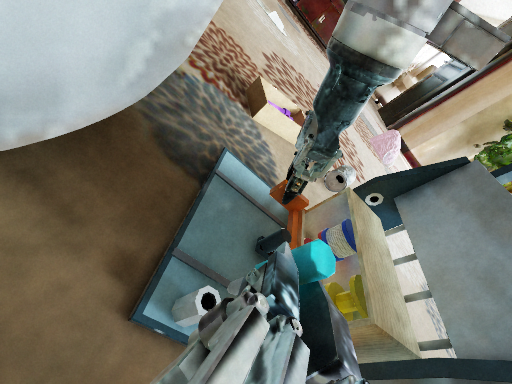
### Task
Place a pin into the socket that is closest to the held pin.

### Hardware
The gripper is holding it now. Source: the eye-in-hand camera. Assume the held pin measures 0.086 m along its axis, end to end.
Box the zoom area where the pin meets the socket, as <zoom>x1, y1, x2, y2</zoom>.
<zoom>160, 240, 260, 340</zoom>
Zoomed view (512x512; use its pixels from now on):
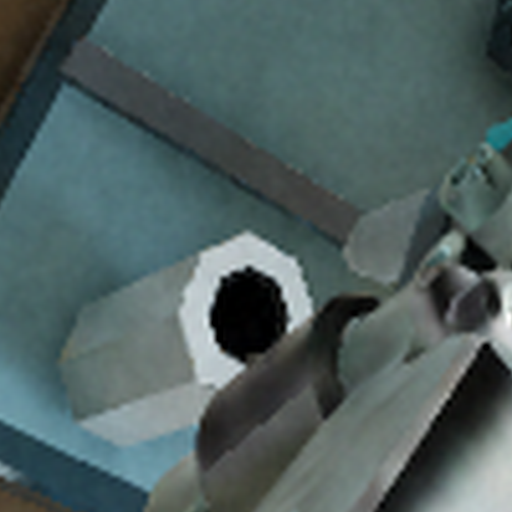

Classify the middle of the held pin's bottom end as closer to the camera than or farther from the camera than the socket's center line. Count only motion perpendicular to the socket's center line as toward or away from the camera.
Farther
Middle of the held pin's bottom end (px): x=360, y=252
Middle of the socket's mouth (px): x=249, y=315
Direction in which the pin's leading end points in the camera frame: [-0.57, 0.45, 0.68]
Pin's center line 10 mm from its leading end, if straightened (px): x=406, y=234
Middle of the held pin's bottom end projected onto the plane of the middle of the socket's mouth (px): x=261, y=293
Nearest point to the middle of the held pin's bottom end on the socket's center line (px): x=349, y=276
